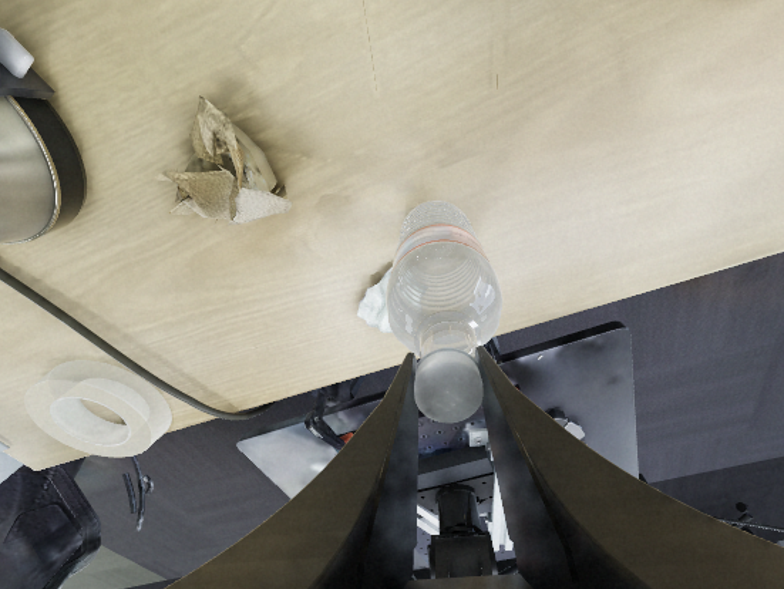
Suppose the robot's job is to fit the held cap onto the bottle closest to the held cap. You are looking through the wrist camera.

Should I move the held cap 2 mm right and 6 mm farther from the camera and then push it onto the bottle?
No. That move goes the wrong way. Swing the held cap's rear end 14° farther from the camera, pivoting on its leading end. Move the held cap 2 mm right and 6 mm closer to the camera. Then guide it straight on.
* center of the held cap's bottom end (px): (447, 380)
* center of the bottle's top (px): (449, 355)
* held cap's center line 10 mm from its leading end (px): (448, 391)
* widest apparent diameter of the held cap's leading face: 70 px
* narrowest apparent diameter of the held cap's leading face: 63 px
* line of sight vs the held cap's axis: 25°
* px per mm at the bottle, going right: 2.4
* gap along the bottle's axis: 9 mm
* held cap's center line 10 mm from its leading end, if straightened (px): (449, 396)
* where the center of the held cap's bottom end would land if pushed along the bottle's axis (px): (446, 367)
